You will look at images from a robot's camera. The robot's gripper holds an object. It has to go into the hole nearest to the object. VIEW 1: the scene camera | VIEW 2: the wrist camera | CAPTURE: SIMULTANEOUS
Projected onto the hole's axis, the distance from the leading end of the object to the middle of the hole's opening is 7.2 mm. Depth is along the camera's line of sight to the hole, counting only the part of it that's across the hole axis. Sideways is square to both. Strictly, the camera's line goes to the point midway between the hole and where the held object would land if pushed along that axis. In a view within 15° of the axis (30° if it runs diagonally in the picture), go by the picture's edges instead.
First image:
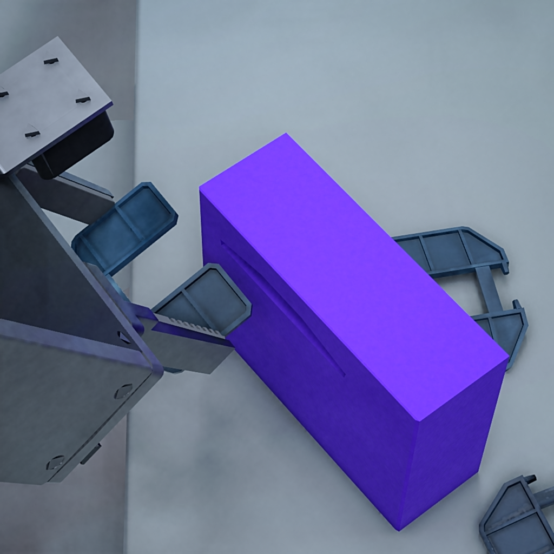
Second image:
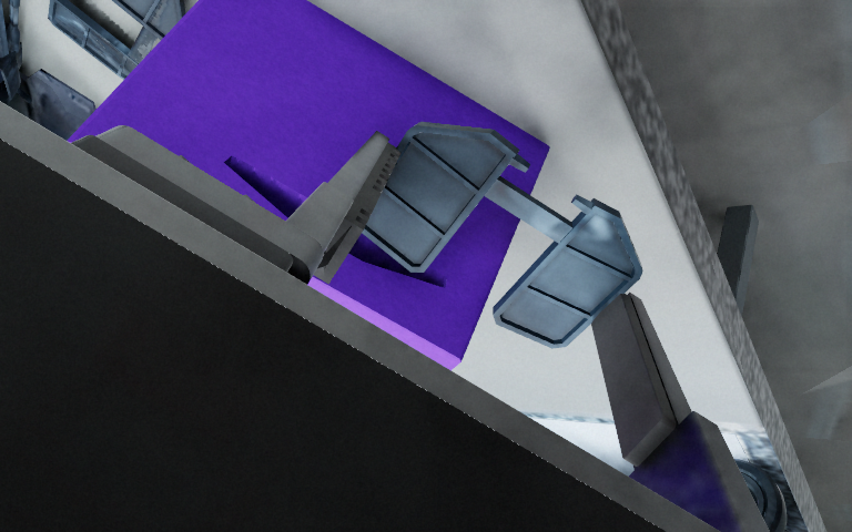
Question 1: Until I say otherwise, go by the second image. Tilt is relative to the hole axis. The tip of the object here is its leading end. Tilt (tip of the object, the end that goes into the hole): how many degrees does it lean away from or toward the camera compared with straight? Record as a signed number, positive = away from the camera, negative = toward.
-19°

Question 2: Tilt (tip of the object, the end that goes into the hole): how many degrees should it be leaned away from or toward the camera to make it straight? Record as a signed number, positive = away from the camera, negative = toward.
19°
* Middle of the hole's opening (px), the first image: x=281, y=303
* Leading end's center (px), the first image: x=199, y=240
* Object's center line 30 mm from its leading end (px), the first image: x=129, y=297
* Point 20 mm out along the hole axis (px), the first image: x=232, y=335
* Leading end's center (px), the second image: x=456, y=291
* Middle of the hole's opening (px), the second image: x=334, y=229
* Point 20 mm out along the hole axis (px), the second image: x=355, y=190
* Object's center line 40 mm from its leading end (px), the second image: x=548, y=183
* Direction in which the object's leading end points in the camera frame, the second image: [-0.48, 0.62, 0.62]
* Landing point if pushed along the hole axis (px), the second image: x=445, y=302
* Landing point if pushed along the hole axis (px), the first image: x=216, y=229

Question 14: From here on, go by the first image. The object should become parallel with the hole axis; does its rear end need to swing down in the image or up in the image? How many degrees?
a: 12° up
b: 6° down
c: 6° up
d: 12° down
c

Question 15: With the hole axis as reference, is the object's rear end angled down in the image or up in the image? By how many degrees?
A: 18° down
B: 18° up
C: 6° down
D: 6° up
C
